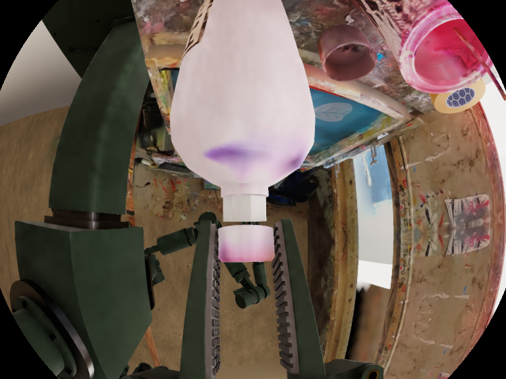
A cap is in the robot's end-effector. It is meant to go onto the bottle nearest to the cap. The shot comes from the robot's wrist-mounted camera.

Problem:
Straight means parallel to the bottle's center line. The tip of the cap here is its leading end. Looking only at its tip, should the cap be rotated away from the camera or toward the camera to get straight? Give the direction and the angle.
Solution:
Toward the camera, 14°
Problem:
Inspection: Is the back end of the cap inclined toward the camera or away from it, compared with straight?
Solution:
The back end is inclined 14° toward the camera.
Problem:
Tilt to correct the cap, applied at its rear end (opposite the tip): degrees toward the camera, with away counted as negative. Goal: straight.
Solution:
-14°
